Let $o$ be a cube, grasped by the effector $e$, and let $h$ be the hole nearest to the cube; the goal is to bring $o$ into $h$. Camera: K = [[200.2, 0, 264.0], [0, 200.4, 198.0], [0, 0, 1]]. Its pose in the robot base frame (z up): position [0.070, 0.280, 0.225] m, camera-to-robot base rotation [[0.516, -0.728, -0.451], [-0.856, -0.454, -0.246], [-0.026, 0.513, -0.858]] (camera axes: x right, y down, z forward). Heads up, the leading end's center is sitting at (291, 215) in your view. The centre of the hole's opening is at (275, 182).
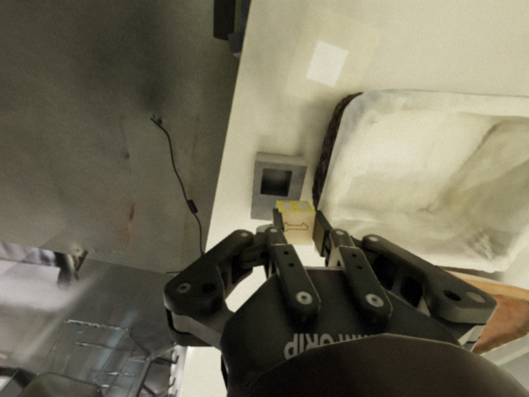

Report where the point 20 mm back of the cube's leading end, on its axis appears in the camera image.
(294, 224)

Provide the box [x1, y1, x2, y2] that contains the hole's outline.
[260, 167, 292, 196]

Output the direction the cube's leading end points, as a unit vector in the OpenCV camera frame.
[0.00, -0.29, 0.96]

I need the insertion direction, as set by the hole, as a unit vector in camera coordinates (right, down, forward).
[0.03, -0.51, 0.86]

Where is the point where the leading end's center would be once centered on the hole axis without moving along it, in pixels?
(276, 200)

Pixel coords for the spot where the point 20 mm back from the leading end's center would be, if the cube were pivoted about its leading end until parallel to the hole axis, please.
(293, 228)

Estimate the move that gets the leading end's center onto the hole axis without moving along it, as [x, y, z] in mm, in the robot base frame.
[6.4, 20.8, 0.0]

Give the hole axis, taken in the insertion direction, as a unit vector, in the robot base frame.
[0.00, 0.00, -1.00]

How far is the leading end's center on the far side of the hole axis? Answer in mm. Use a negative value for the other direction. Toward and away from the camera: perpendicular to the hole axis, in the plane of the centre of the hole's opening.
18

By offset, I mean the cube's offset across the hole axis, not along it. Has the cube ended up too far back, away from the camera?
Yes

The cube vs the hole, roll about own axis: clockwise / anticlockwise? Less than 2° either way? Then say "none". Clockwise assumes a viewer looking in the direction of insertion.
Anticlockwise

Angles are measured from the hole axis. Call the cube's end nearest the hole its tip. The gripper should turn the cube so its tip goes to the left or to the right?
So the tip goes to the right.

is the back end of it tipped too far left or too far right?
right

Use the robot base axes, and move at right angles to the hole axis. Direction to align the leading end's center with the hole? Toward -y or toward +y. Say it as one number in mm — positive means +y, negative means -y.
21

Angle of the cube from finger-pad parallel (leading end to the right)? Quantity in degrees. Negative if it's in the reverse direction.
0

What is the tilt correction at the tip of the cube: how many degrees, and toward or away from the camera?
14° toward the camera

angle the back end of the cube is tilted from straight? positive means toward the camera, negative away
+14°

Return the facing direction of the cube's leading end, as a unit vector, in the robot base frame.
[-0.22, -0.10, -0.97]
